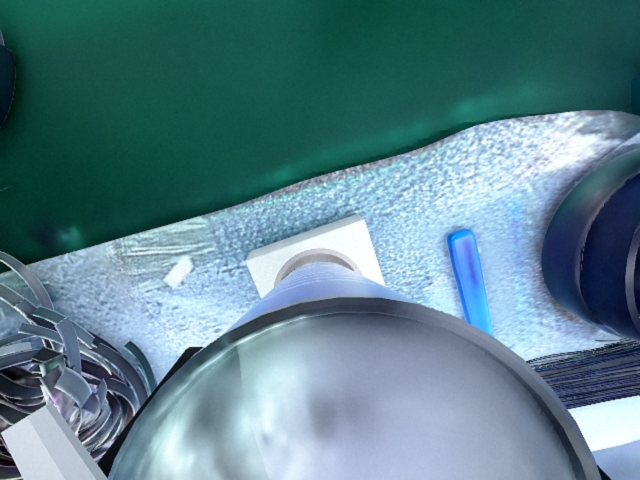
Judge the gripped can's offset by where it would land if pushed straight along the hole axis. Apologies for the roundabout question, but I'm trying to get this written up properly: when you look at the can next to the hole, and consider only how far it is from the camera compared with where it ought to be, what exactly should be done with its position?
Move it farther from the camera
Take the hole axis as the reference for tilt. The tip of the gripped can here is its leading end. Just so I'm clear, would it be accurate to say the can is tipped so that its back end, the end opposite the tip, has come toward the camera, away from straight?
Yes
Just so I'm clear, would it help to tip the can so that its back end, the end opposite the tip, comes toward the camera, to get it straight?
No
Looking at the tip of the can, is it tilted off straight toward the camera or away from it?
Away
